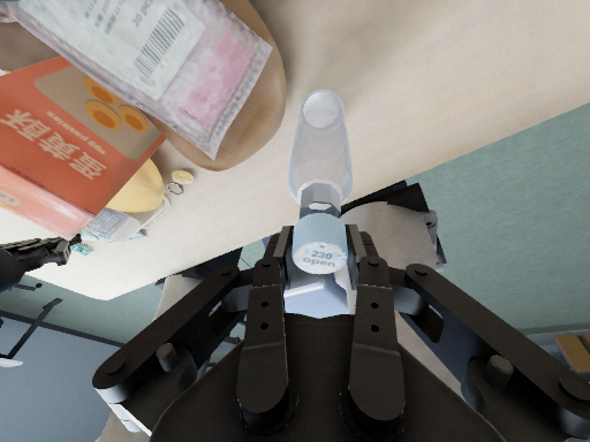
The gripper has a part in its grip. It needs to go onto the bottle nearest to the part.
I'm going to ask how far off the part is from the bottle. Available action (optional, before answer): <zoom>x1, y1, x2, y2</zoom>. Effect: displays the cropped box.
<zoom>270, 180, 390, 300</zoom>
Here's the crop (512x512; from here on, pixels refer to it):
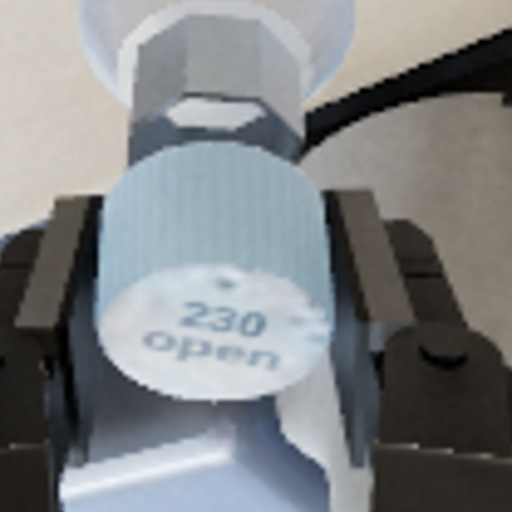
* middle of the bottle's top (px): [212, 156]
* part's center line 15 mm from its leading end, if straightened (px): [211, 300]
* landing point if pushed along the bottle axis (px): [213, 177]
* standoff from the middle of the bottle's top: 9 mm
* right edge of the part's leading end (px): [325, 221]
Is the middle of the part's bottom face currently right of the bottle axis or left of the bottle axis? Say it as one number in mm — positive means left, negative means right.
0
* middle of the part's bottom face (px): [212, 220]
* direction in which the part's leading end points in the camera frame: [0.07, -0.70, 0.71]
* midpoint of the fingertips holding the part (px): [213, 266]
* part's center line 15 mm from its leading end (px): [213, 296]
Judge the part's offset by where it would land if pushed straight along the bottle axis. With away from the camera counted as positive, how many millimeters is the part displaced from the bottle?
5 mm
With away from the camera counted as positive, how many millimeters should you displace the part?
-5 mm
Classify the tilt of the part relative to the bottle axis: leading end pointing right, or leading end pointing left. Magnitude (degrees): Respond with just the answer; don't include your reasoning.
left, 0.9°
